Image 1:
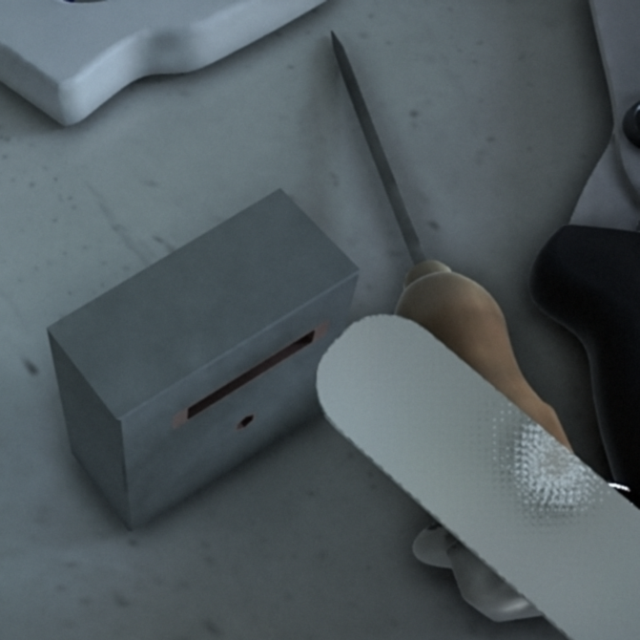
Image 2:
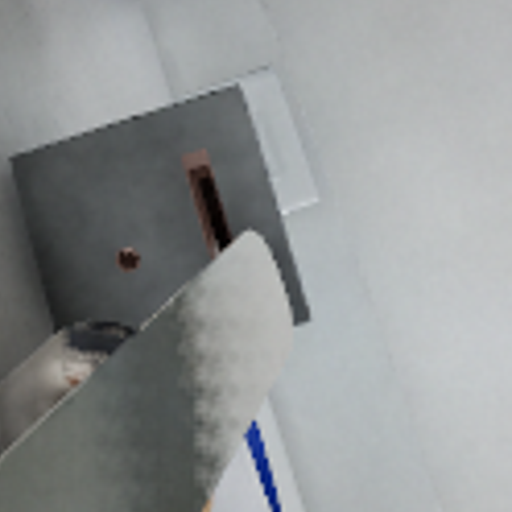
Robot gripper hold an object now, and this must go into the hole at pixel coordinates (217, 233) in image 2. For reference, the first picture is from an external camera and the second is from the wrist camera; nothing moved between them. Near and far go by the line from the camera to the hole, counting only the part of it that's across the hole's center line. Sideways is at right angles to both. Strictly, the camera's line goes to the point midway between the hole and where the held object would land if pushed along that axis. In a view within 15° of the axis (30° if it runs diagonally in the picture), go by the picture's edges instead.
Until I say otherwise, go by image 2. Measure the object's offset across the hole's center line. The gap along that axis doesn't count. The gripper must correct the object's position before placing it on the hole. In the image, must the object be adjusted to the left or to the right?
To the left
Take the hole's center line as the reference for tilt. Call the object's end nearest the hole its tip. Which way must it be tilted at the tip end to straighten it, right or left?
left
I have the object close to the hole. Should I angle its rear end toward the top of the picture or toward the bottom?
Top
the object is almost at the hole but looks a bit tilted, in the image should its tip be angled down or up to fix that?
its tip should be angled down.
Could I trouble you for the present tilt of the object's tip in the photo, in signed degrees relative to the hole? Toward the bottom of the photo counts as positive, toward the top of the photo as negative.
-18°
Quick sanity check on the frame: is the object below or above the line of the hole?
Below
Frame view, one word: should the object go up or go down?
up
